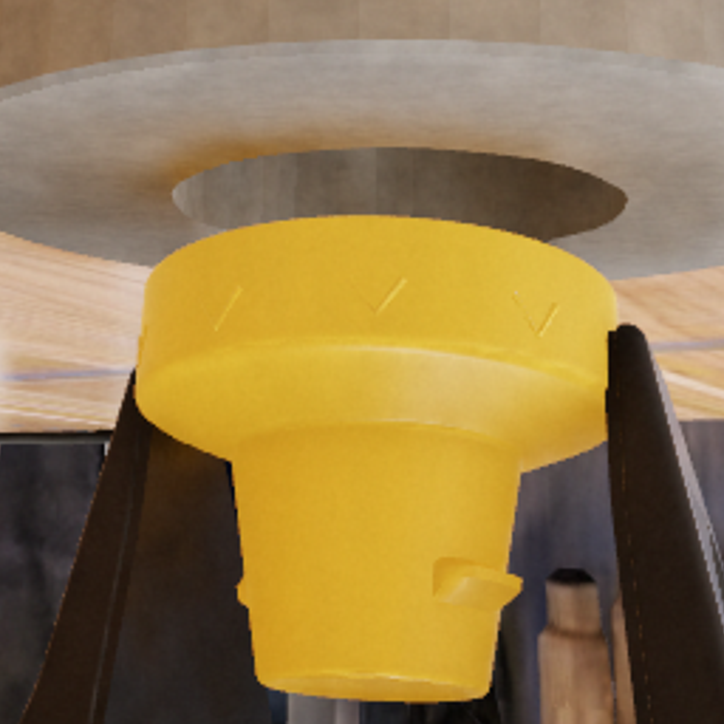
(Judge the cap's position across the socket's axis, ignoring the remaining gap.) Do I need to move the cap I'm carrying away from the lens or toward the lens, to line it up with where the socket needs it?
I need to move it away from the lens.
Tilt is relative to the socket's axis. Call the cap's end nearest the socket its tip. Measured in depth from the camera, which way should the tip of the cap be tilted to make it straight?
Toward the camera
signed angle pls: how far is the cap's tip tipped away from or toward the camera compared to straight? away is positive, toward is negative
+10.4°
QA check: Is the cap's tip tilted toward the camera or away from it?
The tip is tilted 10.4° away from the camera.
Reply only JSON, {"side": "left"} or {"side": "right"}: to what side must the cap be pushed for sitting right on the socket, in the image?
{"side": "right"}
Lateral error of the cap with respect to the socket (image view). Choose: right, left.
Left
